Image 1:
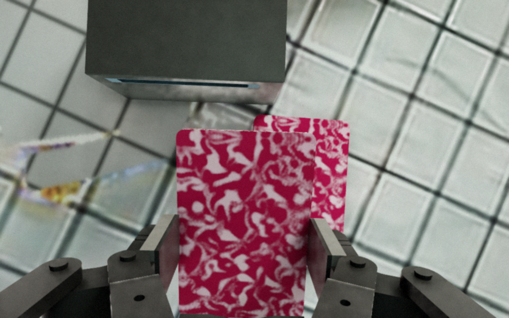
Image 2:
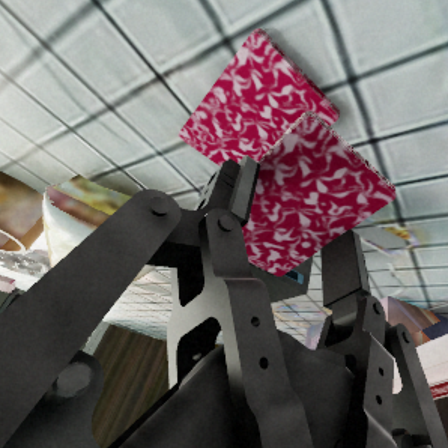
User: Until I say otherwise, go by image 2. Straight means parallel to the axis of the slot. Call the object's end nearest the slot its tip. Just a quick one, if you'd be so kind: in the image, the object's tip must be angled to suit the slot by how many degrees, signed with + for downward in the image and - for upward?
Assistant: -9°

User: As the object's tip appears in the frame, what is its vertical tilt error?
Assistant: Tip tilted down

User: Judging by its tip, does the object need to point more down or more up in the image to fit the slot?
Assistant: up

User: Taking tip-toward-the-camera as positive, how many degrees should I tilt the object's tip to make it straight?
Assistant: -10 degrees

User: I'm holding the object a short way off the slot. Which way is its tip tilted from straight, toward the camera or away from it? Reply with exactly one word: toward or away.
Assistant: toward

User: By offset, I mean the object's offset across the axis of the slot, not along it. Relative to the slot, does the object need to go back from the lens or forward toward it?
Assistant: Back from the lens, 33 mm.

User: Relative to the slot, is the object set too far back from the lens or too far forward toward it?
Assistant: Too far forward toward the lens, 33 mm.

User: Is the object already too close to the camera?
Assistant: Yes
